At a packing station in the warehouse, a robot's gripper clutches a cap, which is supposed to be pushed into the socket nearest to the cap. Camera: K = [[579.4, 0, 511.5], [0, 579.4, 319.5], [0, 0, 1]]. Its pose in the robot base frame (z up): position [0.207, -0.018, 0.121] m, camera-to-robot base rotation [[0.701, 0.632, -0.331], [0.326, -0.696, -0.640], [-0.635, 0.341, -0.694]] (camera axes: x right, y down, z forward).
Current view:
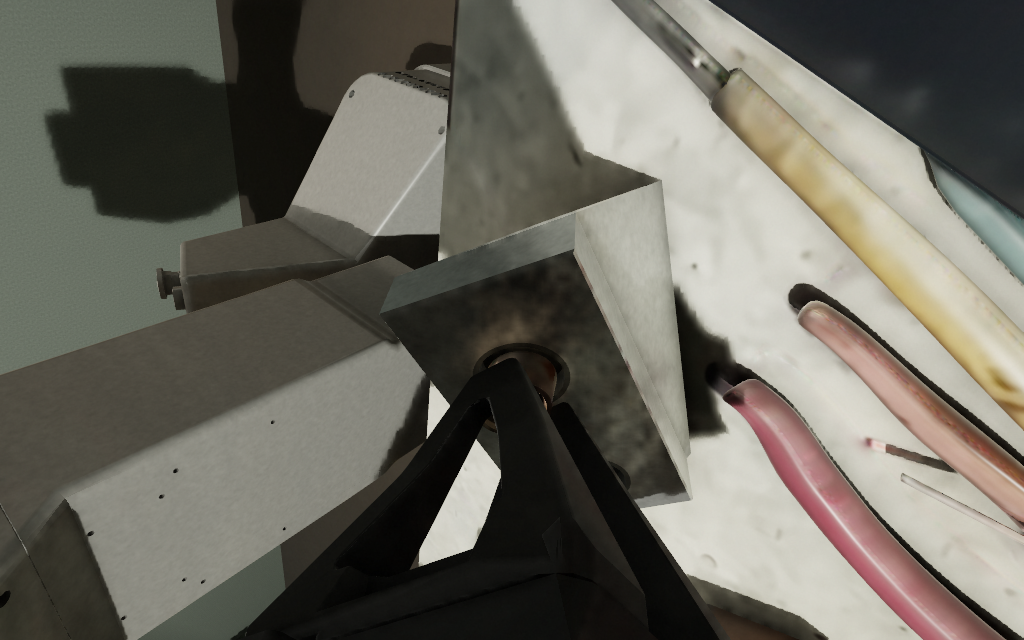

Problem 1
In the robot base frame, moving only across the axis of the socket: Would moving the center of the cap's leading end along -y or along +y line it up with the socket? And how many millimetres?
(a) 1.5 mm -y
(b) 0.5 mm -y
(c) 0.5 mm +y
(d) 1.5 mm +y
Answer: a
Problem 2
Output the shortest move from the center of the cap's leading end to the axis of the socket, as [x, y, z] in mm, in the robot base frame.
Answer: [0.3, -1.5, -0.2]
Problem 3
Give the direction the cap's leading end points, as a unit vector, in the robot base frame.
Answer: [-0.60, -0.01, -0.80]
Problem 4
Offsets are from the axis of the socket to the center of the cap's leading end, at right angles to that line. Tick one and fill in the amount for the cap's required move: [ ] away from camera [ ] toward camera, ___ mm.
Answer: Away from camera, 1.6 mm
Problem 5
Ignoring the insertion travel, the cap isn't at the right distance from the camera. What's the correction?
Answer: Move it farther from the camera.
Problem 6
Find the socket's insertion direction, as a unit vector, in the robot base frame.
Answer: [-0.59, 0.00, -0.81]
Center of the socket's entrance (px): x=521, y=377
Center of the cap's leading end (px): x=521, y=375
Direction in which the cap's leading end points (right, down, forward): [0.09, -0.64, 0.76]
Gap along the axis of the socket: 0.6 mm
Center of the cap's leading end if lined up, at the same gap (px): x=520, y=379
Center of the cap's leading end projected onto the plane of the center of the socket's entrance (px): x=521, y=373
